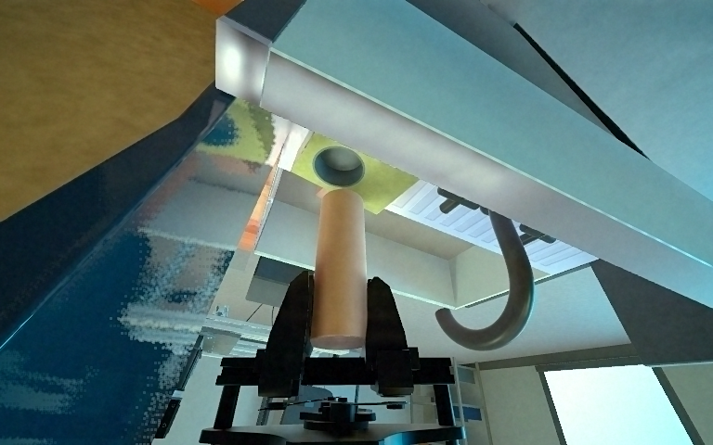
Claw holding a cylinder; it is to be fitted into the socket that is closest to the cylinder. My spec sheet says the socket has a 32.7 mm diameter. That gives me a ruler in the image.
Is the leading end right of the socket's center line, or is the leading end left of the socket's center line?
right

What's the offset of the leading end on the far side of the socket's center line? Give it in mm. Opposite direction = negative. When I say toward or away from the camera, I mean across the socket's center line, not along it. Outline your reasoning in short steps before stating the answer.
Leading end at [342, 204], socket at [338, 168]
Gap along the axis ≈ 15.3 mm
Pushed straight in, it lands at [345, 188]
Its miss has a component of 18.3 px away from the camera
Scale that way ≈ 1.05 px/mm
Offset = 18.3 / 1.05 = 17.4 mm
Answer: 17.4

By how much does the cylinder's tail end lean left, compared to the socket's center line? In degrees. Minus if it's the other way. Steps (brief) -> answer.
Leading end at [342, 204]
50 mm back along its center line: [340, 269]
If it were straight, that would be at [332, 269]
The difference has a component of 8.5 px right
At about 1.75 px/mm, that's 8.5 / 1.75 = 4.9 mm
Its tail end leans asin(4.9 / 50) = 6° that way, so its leading end points left
Answer: -6
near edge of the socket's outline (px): [341, 148]
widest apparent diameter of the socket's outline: 49 px
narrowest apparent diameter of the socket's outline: 37 px
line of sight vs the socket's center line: 42°
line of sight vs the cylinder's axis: 48°
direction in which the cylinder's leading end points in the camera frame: [-0.02, -0.79, 0.62]
